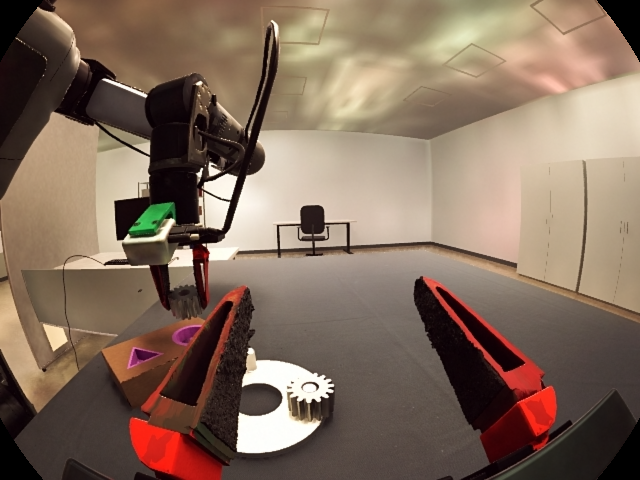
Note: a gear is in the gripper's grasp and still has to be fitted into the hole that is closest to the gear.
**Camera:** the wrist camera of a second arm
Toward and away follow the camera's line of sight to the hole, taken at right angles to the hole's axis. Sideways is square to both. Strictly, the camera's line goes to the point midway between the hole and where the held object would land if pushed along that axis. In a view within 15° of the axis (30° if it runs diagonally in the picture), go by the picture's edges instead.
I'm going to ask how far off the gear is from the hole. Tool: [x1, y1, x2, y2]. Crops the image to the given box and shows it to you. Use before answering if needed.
[150, 270, 250, 370]
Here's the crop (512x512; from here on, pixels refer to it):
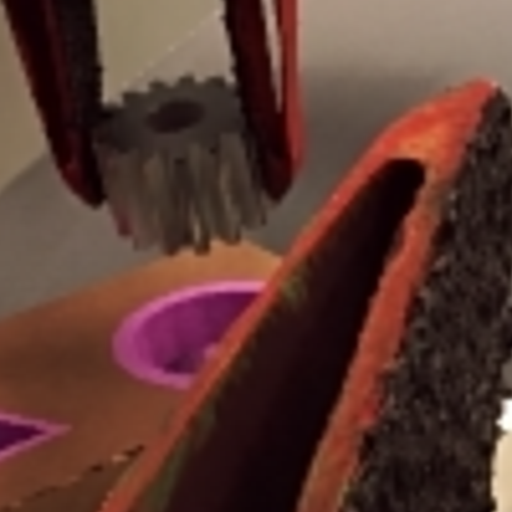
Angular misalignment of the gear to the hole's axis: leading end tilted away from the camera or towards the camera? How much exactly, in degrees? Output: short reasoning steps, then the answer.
If it were straight, the gear would be seen about 69° from end-on
It's seen about 59° from end-on
Its tail end leans 69 - 59 = 10° towards the camera, so its leading end points away from the camera
Final answer: away, 10°
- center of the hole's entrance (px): (220, 330)
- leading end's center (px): (196, 207)
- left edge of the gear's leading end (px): (114, 224)
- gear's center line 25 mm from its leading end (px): (174, 116)
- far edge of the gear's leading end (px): (188, 164)
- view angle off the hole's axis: 64°
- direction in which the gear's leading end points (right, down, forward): [-0.02, 0.95, 0.31]
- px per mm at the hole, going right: 3.9
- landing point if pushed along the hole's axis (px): (221, 330)
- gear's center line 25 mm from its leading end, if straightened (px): (180, 108)
